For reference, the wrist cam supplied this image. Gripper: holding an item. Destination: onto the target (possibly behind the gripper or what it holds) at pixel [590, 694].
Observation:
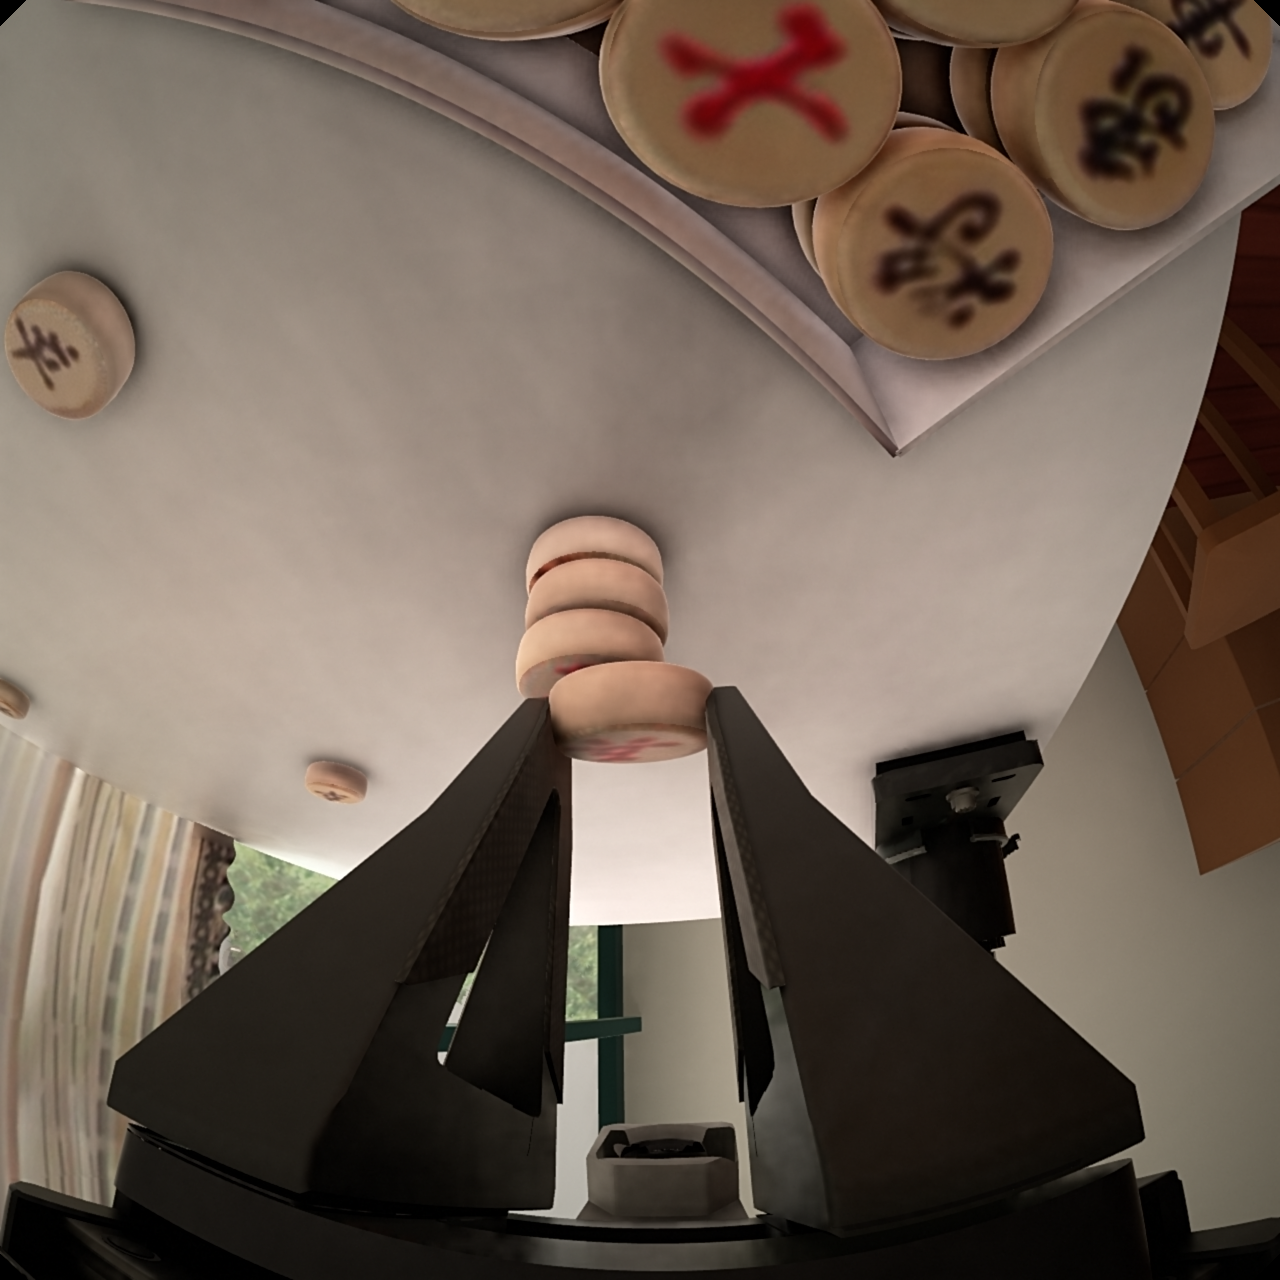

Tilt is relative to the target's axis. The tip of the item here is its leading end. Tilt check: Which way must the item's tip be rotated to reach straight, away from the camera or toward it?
The tip must be rotated 9.7° away from the camera.
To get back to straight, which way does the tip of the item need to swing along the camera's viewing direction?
Away from the camera
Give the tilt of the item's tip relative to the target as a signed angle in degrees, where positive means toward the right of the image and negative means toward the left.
-2.0°
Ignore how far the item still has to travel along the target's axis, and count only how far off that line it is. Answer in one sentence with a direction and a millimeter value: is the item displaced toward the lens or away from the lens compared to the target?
It is displaced 9.2 mm toward the lens.
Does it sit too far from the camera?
No.
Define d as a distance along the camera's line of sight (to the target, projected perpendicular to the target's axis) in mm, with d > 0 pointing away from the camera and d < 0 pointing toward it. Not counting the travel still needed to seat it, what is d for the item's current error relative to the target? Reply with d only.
-9.2
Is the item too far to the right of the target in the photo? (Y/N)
Y
